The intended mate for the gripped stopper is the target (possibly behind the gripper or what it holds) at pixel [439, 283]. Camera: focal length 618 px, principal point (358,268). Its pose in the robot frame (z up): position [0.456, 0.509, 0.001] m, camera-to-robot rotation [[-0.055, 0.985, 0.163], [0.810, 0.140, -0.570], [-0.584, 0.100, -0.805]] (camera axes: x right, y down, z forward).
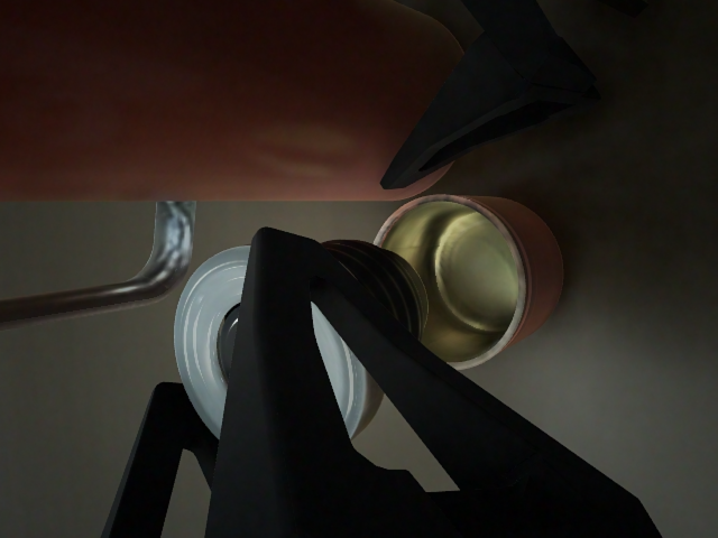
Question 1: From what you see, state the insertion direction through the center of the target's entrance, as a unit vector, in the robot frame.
[0.00, 0.00, -1.00]

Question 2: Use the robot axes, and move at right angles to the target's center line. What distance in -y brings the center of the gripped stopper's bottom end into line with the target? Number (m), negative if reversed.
0.005

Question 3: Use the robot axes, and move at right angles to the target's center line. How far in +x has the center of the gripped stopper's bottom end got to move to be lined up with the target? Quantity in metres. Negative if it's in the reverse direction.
0.001

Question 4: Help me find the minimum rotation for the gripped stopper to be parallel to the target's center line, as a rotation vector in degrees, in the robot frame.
[7, -5, 0]

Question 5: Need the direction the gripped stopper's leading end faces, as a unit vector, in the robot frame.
[-0.08, -0.12, -0.99]

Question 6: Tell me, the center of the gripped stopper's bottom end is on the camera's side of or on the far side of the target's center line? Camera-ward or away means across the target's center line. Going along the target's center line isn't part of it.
camera's side

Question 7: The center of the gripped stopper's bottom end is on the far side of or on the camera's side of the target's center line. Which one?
camera's side

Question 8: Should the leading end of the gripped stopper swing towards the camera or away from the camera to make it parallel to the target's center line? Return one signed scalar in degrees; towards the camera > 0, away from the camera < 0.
4.5

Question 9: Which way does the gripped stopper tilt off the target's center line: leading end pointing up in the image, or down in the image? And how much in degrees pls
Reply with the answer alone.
6.7° up

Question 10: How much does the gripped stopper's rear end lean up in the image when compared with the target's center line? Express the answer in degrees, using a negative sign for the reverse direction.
-6.7

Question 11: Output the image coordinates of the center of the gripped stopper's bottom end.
(378,300)

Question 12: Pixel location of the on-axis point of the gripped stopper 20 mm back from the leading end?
(344,318)

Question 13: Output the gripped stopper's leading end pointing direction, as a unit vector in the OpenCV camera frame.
[0.49, -0.20, 0.85]

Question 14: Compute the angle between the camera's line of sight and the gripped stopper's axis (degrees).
31.4

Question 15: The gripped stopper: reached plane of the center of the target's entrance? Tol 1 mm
no

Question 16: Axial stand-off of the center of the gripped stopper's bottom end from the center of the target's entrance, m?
0.047 m

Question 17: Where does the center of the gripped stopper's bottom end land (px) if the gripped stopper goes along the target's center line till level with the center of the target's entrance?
(452,282)

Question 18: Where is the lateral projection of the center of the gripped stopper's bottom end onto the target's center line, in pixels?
(364,301)
